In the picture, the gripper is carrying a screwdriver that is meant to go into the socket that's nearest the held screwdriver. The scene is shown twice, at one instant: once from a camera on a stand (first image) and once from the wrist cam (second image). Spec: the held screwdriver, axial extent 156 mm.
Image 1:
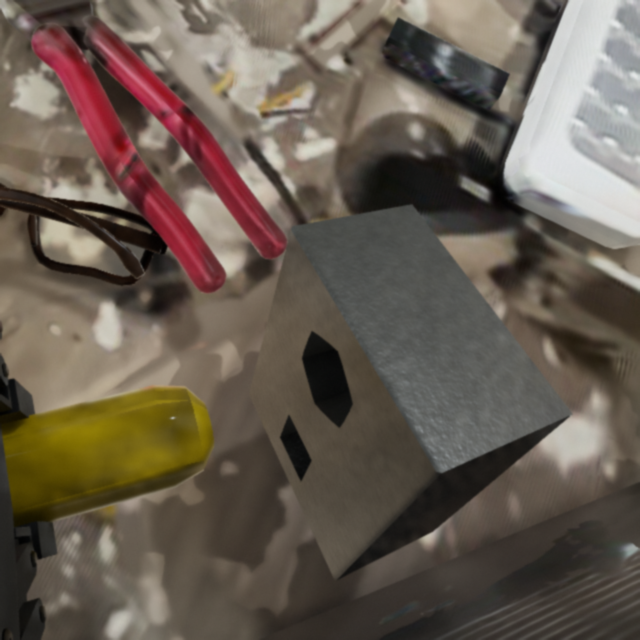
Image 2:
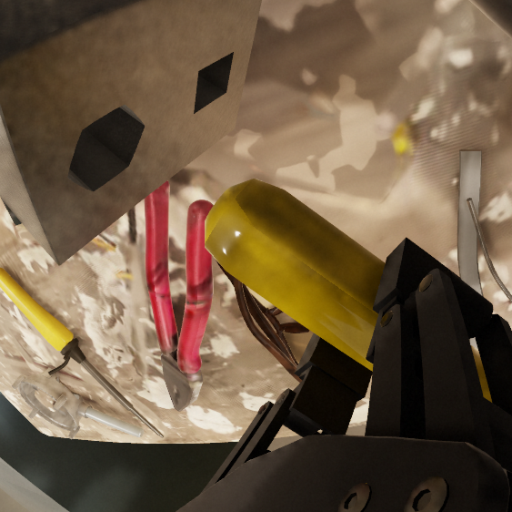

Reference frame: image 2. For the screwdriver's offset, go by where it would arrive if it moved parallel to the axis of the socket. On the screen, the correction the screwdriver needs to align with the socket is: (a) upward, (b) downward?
(b) downward
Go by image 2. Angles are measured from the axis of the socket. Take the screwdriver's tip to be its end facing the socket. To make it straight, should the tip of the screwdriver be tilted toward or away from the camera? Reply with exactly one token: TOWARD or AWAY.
AWAY
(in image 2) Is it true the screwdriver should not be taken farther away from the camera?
Yes
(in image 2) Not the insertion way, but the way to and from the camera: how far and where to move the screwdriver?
6.2 mm closer to the camera
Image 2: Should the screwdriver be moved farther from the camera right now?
No
